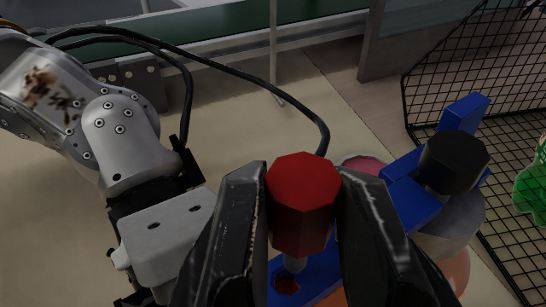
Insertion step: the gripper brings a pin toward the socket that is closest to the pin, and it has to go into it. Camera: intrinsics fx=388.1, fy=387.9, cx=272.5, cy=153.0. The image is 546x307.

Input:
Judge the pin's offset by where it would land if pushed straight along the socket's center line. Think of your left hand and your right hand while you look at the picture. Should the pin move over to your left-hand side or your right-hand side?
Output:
It should move over to the left-hand side.

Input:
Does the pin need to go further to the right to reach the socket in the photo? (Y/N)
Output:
N

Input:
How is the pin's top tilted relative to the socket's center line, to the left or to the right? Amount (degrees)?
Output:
1 degree right

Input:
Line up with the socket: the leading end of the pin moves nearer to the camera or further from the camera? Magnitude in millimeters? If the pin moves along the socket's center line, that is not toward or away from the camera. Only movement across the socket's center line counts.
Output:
2 mm nearer

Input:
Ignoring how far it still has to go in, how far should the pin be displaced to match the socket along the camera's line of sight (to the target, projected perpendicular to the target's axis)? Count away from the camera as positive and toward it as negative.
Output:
-2 mm
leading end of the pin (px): (294, 267)
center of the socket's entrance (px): (287, 280)
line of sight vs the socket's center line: 27 degrees
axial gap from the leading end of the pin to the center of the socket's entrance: 5 mm
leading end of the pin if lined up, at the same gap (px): (287, 273)
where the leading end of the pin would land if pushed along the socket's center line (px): (293, 275)
